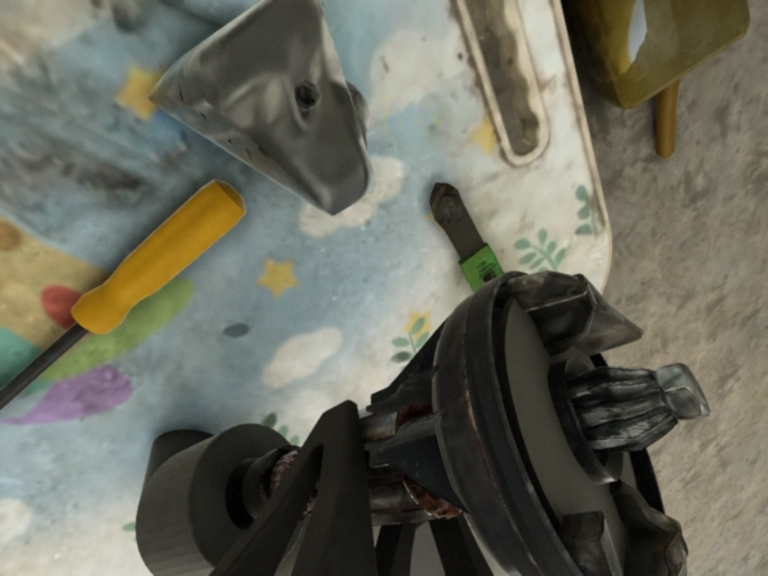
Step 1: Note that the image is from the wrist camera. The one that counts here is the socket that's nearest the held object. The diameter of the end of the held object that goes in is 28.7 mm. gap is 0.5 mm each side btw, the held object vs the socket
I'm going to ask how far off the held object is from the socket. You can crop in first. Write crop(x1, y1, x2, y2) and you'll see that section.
crop(160, 216, 520, 576)
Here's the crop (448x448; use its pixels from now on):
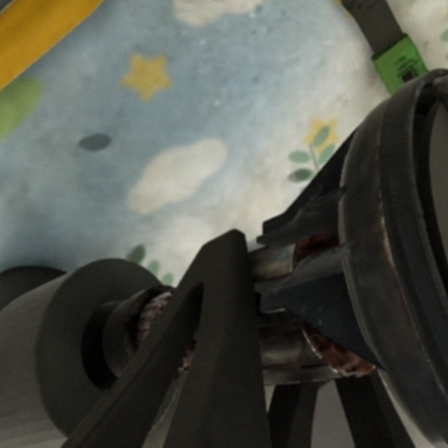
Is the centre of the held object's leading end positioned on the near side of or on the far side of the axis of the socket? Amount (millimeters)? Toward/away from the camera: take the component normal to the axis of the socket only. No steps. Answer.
0.0 mm
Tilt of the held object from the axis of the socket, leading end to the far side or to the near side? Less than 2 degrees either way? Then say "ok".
far side
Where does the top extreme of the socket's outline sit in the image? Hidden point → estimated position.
(111, 301)
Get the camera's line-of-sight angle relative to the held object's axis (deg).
30
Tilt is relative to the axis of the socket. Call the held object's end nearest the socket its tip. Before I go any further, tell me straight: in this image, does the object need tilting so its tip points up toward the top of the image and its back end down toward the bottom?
No
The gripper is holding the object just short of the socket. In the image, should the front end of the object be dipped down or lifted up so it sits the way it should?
down
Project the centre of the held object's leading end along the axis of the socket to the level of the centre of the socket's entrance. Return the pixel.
(118, 344)
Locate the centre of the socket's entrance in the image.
(119, 345)
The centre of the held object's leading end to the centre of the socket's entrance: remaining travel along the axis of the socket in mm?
10.1 mm
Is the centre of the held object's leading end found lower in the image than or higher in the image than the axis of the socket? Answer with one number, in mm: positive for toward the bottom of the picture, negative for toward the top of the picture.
-0.3
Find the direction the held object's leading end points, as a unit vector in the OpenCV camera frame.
[-0.69, 0.42, 0.60]
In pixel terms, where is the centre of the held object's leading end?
(136, 338)
